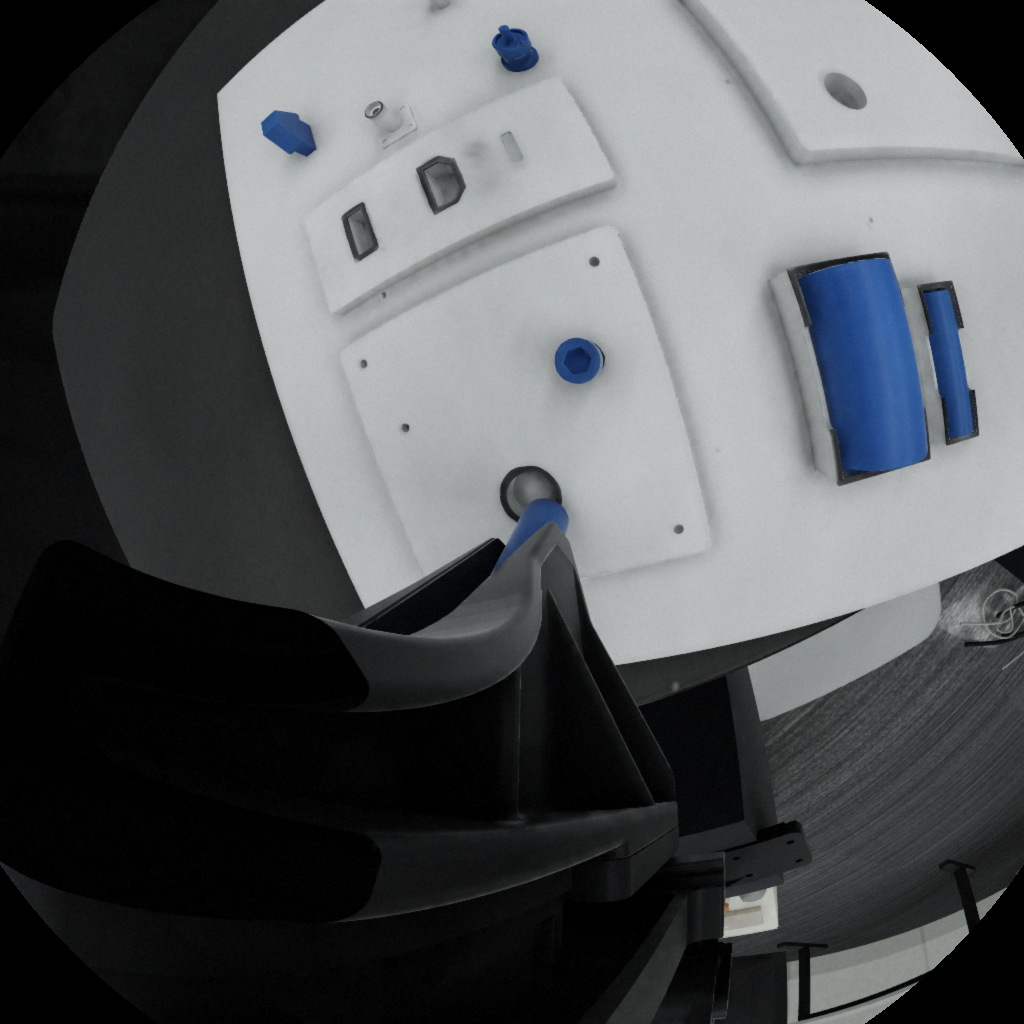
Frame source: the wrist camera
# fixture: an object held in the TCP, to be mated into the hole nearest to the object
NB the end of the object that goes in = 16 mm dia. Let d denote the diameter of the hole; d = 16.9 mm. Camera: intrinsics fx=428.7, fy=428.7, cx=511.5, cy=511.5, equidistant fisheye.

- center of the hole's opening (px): [530, 497]
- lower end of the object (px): [545, 519]
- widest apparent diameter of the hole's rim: 50 px
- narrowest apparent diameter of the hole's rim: 46 px
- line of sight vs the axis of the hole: 22°
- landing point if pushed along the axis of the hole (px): [547, 516]
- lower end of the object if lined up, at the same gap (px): [528, 499]
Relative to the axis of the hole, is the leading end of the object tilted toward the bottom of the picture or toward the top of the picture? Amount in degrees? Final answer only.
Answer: up, 6°
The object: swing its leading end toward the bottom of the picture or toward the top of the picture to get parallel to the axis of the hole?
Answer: down
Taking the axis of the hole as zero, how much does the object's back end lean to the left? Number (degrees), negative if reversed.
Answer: -2
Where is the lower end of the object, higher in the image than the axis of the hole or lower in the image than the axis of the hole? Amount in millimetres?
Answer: lower, 6.5 mm
